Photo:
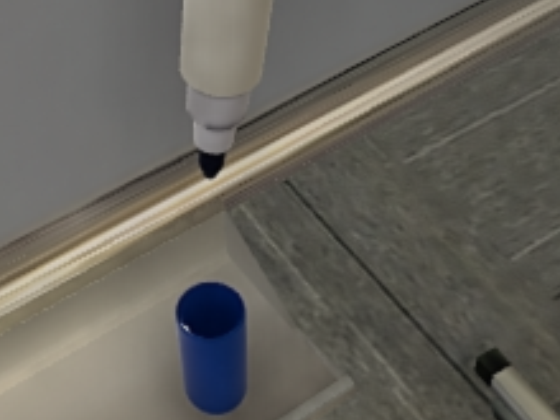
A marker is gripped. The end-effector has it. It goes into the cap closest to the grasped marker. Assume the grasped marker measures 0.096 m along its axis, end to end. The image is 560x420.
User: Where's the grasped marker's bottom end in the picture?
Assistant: (209, 176)
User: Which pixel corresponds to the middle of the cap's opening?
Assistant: (210, 310)
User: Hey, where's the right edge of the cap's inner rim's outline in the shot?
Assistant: (240, 309)
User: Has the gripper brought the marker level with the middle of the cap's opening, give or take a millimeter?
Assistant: No
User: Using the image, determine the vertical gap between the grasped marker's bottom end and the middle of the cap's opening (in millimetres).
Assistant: 19 mm
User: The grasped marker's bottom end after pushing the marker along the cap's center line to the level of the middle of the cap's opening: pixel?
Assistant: (213, 255)
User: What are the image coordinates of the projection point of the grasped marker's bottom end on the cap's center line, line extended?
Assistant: (206, 232)
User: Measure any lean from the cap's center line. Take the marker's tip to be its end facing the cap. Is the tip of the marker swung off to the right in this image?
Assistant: No.
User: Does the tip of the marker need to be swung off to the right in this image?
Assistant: Yes.
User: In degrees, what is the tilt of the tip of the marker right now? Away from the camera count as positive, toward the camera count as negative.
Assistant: -2°
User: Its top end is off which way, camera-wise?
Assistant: Away from the camera.
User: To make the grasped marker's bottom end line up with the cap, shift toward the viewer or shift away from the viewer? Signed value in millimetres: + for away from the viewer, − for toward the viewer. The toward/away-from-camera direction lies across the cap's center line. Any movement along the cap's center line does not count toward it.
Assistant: -10
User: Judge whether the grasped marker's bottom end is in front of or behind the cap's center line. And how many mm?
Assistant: Behind, 10 mm
